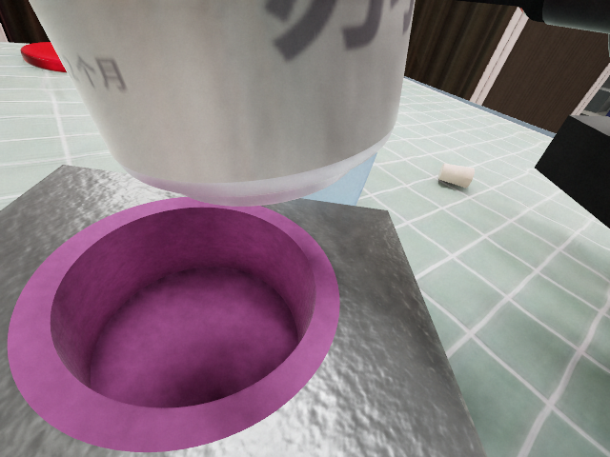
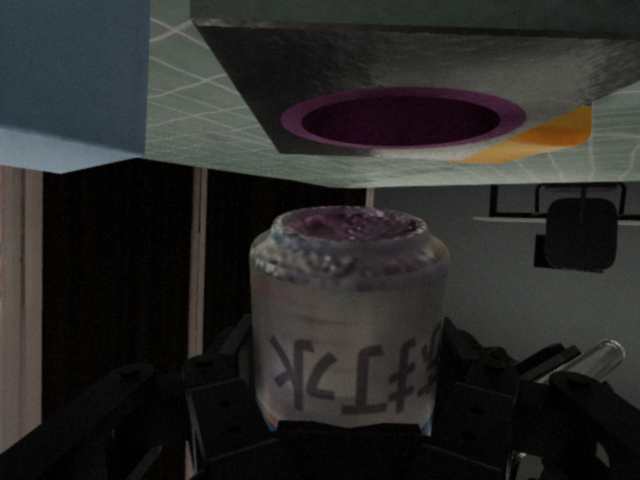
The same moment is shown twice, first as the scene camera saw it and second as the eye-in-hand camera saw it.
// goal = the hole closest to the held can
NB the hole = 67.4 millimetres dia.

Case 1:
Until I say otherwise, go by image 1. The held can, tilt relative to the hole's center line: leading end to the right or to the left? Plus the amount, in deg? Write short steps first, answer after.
Leading end at [263, 151]
20 mm back along its center line: [250, 66]
If it were straight, that would be at [271, 67]
The difference has a component of 21.7 px to the left
At about 4.66 px/mm, that's 21.7 / 4.66 = 4.7 mm
Its back end leans asin(4.7 / 20) = 14° that way, so its leading end points to the right
Final answer: Right, 14 degrees

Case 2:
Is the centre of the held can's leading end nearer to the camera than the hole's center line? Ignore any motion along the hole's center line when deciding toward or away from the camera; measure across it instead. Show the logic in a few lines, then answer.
Image 1: leading end at [263, 151], hole at [200, 277]
Image 2: leading end at [349, 220], hole at [395, 127]
Let g be the gap along the axis, d the offset away from image 1's camera, and s the offset to the right in image 1
s ≈ 16.0 mm
In image 1 it looks 30.5 mm out along the axis: 0.65 g + 0.75 d - 0.1 s = 30.5
In image 2 it looks 28.8 mm out along the axis: 0.97 g - 0.24 s = 28.8
Solving: g = 33.6 mm, d = 13.6 mm
Final answer: No
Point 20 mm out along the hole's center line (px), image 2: [393, 183]
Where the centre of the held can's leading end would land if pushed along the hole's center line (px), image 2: [353, 115]
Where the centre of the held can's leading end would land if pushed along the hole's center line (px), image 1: [254, 244]

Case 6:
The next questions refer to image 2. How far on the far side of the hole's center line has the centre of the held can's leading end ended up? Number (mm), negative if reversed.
-15.4

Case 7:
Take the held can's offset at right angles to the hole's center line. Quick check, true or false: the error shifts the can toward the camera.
True

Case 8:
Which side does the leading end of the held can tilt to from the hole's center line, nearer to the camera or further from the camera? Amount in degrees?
Nearer, 14 degrees

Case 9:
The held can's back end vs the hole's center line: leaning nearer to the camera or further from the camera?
Further

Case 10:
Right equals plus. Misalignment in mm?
-14.3 mm
